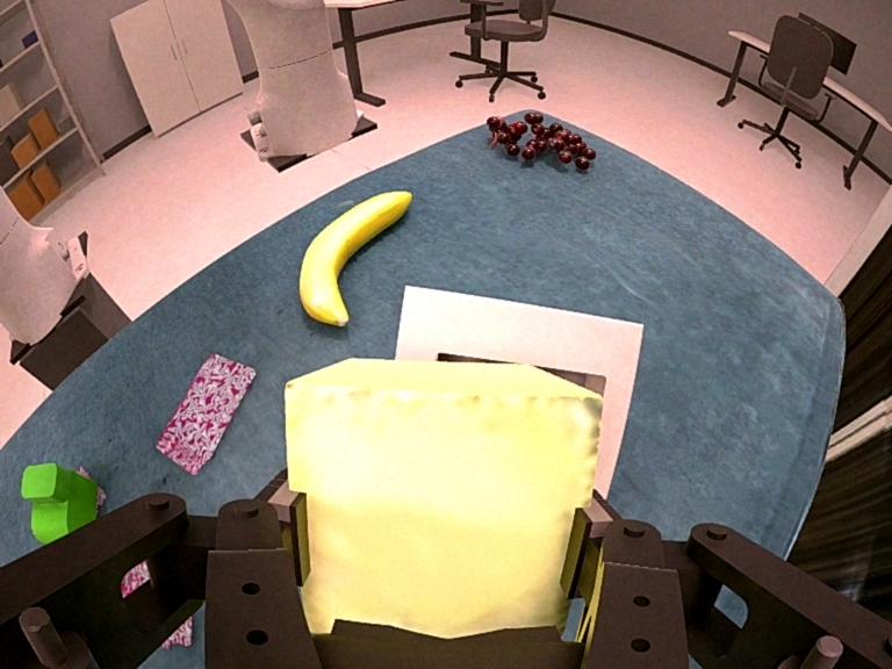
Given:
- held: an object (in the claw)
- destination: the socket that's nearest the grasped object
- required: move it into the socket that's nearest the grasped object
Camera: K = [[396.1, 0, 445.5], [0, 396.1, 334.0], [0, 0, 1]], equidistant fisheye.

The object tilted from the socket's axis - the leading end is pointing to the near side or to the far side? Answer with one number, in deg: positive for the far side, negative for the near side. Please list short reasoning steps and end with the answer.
If it were straight, the object would be seen about 20° from end-on
It's seen about 18° from end-on
Its tail end leans 20 - 18 = 2° to the near side, so its leading end points to the far side
So: 2
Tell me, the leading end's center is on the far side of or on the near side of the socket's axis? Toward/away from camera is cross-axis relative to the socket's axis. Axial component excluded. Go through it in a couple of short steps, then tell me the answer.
Leading end at (436, 449), socket at (509, 449)
Gap along the axis ≈ 8.7 mm
Pushed straight in, it lands at (437, 442)
Its miss has a component of 14.9 px to the near side
Scale that way ≈ 2.25 px/mm
Offset = 14.9 / 2.25 = 6.6 mm
So: near side
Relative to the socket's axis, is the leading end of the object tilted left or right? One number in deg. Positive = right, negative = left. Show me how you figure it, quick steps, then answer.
Leading end at (436, 449)
50 mm back along its center line: (436, 505)
If it were straight, that would be at (426, 509)
The difference has a component of 10.9 px right
At about 3.64 px/mm, that's 10.9 / 3.64 = 3.0 mm
Its tail end leans asin(3.0 / 50) = 3° that way, so its leading end points left
So: -3
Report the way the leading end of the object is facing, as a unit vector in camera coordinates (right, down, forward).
[-0.03, -0.03, 1.00]
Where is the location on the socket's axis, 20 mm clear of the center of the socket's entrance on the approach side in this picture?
(516, 466)
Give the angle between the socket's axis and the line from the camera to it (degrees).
21
